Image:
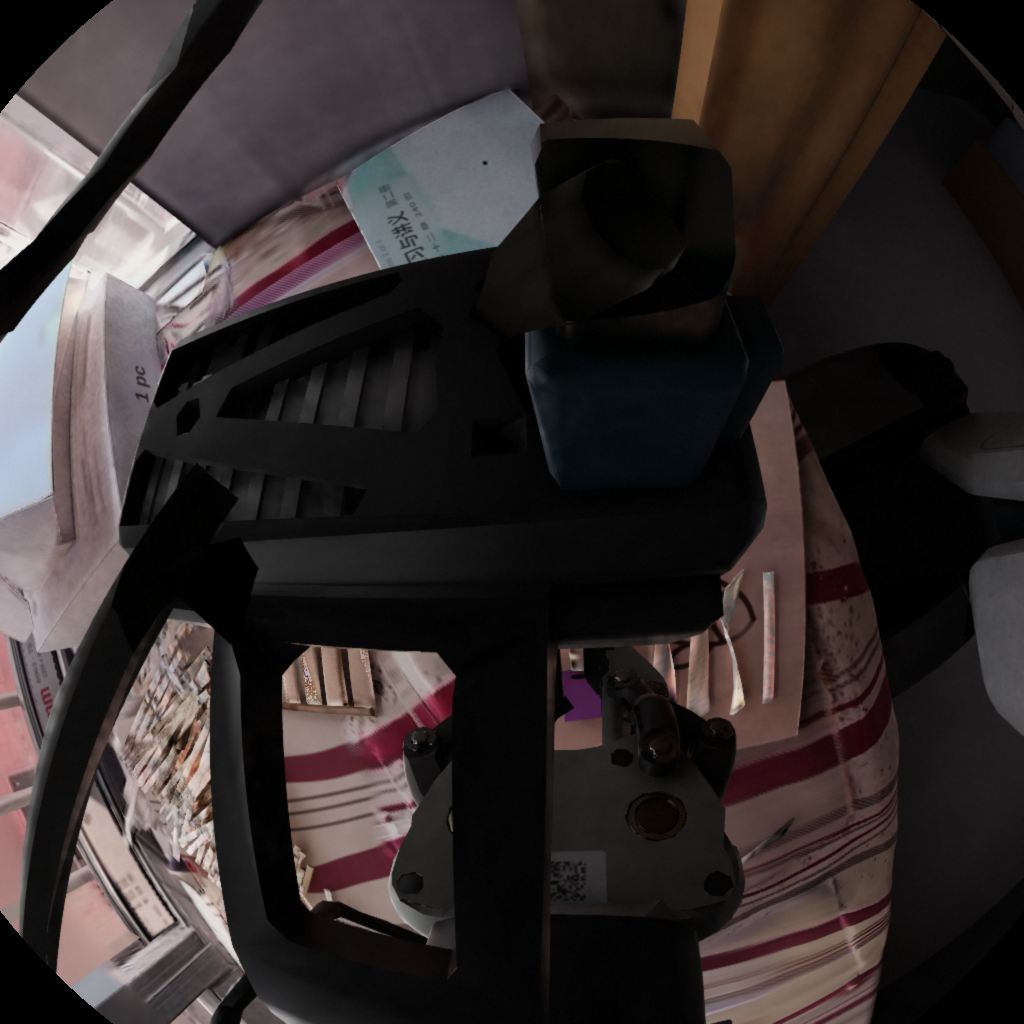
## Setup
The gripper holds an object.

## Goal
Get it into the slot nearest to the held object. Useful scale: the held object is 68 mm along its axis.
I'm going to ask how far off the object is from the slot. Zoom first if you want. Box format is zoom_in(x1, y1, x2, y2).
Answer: zoom_in(520, 620, 620, 720)
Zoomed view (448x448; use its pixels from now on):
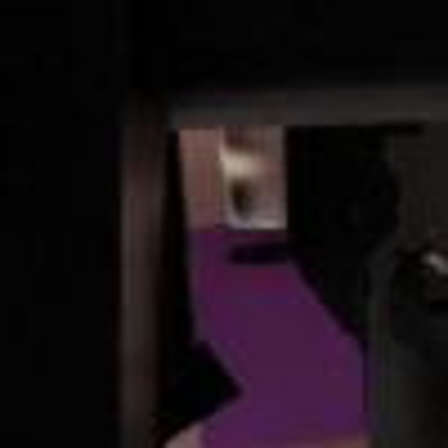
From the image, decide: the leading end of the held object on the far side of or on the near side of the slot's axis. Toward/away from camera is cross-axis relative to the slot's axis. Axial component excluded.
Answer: Far side
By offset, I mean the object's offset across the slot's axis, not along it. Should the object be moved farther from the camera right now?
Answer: No
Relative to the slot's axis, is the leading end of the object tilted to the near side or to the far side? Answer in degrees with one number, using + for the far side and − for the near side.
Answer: 23
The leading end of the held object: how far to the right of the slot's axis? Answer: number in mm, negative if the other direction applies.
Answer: -0.2
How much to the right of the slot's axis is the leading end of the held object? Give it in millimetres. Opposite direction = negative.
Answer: -0.2
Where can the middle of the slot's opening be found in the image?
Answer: [273, 252]
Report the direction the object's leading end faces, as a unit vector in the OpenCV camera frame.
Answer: [0.15, 0.75, 0.64]
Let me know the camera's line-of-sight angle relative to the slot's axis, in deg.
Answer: 52
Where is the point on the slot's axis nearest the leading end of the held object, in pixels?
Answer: [273, 235]
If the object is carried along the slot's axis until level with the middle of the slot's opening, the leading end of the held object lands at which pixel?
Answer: [271, 237]
